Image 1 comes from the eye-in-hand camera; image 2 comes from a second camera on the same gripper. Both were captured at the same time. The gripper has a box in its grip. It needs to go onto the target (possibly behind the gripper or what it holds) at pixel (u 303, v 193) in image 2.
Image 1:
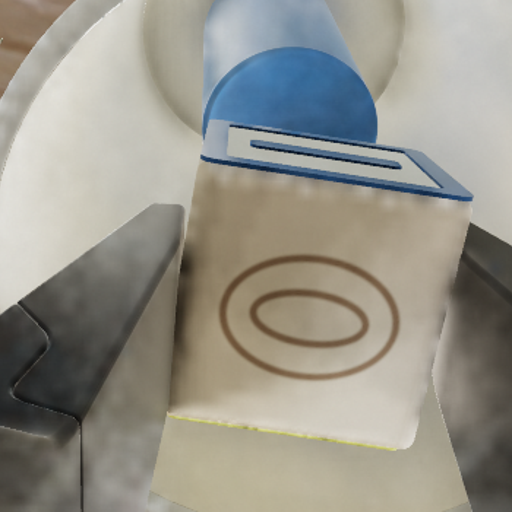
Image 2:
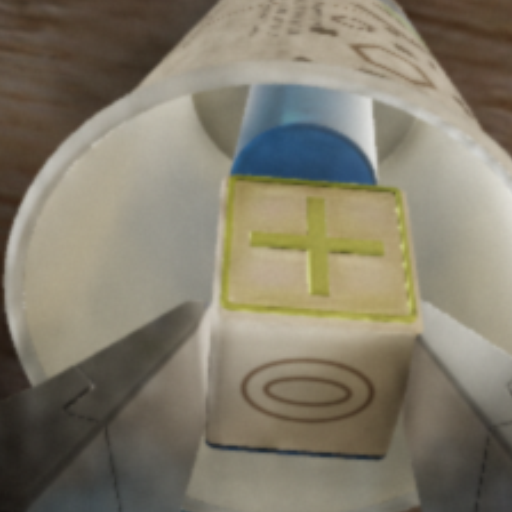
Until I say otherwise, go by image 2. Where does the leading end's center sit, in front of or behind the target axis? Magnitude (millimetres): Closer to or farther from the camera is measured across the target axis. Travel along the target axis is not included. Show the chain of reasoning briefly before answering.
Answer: Image 2: leading end at (305, 249), target at (303, 193)
Image 1: leading end at (293, 238), target at (289, 134)
Let g be the gap along the axis, d the offset away from image 2's camera, and s the offset to the right in image 2
s ≈ 1.1 mm
In image 2 it looks 9.2 mm out along the axis: 0.47 g + 0.88 d - 0.01 s = 9.2
In image 1 it looks 14.4 mm out along the axis: 0.38 g - 0.86 d - 0.33 s = 14.4
Solving: g = 28.3 mm, d = -4.7 mm
So: 4.7 mm in front

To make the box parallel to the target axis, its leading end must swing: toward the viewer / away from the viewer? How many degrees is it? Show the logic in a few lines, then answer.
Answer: Leading end at (305, 249)
20 mm back along its center line: (303, 336)
If it were straight, that would be at (300, 319)
The difference has a component of 17.7 px away from the viewer
At about 5.36 px/mm, that's 17.7 / 5.36 = 3.3 mm
Its tail end leans asin(3.3 / 20) = 9° that way, so its leading end points toward the viewer
So: 9° away

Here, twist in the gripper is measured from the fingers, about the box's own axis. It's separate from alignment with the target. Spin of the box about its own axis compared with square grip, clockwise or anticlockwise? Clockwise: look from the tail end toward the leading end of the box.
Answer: Clockwise

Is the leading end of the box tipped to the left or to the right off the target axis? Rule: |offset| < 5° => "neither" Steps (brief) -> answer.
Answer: Leading end at (305, 249)
20 mm back along its center line: (303, 336)
If it were straight, that would be at (300, 319)
The difference has a component of 4.6 px to the right
At about 6.68 px/mm, that's 4.6 / 6.68 = 0.7 mm
Its tail end leans asin(0.7 / 20) = 2° that way, so its leading end points to the left
So: neither

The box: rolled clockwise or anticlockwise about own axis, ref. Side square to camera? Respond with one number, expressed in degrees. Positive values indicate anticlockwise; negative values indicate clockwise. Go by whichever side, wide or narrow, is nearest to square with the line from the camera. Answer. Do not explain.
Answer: -5
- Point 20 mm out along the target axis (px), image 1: (301, 185)
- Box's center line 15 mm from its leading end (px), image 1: (303, 278)
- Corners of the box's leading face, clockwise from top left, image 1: (209, 114), (420, 149), (372, 355), (173, 323)
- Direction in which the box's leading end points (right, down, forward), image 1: [0.02, -0.24, 0.97]
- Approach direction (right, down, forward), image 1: [0.01, -0.40, 0.92]
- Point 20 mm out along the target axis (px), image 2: (299, 247)
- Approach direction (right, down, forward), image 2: [0.12, -0.50, 0.86]
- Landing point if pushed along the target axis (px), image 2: (310, 173)
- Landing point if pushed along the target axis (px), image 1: (278, 158)
